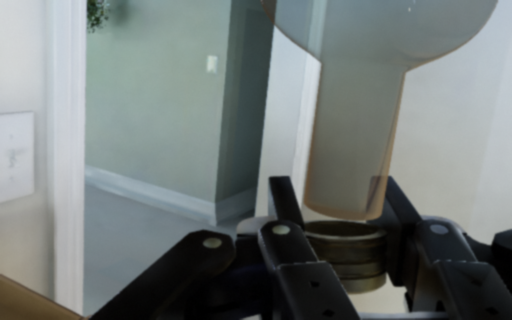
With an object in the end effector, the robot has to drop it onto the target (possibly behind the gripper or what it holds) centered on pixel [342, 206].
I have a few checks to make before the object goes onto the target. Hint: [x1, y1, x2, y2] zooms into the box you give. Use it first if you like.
[240, 150, 410, 320]
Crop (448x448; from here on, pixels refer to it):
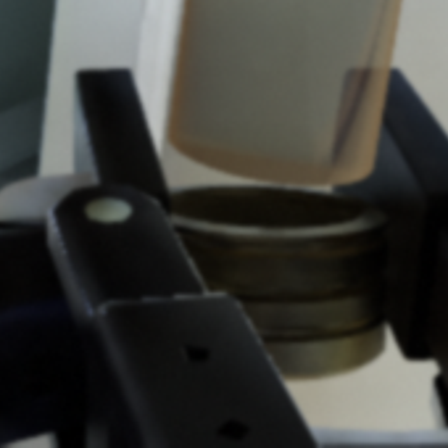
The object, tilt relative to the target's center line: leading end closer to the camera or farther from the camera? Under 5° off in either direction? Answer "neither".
farther
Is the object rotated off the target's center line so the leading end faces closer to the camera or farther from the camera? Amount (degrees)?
9° farther
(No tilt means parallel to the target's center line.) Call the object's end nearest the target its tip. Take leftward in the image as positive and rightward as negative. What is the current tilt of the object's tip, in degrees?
7°
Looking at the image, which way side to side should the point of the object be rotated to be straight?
Right
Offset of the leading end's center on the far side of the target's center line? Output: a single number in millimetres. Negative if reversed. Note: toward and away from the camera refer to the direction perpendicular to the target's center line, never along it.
-0.7
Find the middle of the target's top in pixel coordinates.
(269, 148)
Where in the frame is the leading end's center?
(259, 205)
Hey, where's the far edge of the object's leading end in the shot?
(265, 182)
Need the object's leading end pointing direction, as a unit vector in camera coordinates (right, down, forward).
[0.01, -1.00, -0.07]
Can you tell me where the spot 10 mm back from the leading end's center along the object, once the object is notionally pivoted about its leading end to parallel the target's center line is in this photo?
(248, 280)
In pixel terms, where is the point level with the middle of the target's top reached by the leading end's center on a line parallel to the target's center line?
(267, 149)
